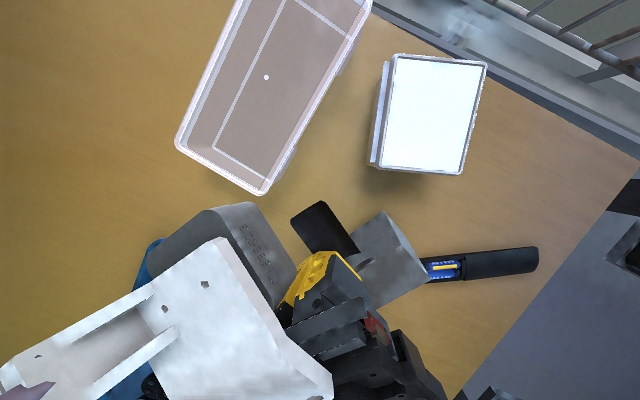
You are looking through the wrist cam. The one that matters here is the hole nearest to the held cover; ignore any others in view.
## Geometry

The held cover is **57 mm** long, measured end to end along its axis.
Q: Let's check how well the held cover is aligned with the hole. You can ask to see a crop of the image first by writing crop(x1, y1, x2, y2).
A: crop(270, 180, 420, 330)
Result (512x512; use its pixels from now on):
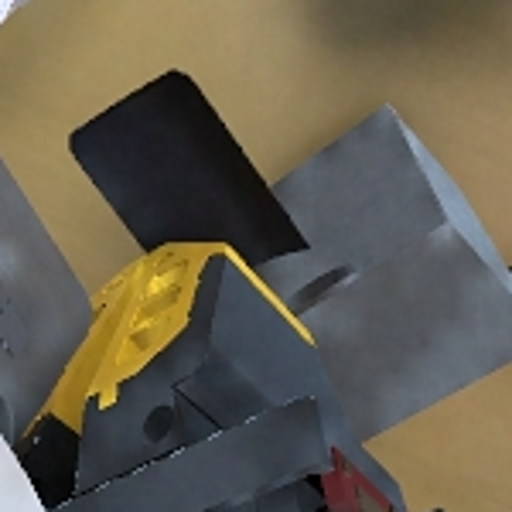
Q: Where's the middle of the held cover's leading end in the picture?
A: [249, 274]
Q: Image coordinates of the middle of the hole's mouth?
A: [310, 291]
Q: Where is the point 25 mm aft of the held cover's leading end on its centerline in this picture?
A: [194, 200]
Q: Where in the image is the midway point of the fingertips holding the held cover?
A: [164, 264]
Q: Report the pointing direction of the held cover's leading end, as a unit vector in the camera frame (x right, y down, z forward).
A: [0.57, 0.80, 0.18]
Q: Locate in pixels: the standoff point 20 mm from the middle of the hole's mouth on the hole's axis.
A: [261, 238]
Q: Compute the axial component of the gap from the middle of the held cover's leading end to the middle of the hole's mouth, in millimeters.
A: 15.1 mm
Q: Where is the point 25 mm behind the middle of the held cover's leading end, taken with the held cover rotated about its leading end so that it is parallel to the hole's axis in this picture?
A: [185, 206]
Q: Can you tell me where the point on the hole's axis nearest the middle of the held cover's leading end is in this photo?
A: [273, 251]
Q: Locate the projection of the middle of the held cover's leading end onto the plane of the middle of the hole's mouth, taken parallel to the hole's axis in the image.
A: [286, 313]
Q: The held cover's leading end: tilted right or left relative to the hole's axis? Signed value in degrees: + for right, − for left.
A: -6
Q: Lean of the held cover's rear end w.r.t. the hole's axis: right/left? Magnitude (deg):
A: right, 6 degrees
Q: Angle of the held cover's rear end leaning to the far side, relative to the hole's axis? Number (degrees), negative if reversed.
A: -2
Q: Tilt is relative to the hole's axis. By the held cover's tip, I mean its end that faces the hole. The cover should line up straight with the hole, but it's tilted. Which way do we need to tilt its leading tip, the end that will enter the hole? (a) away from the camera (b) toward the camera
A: b
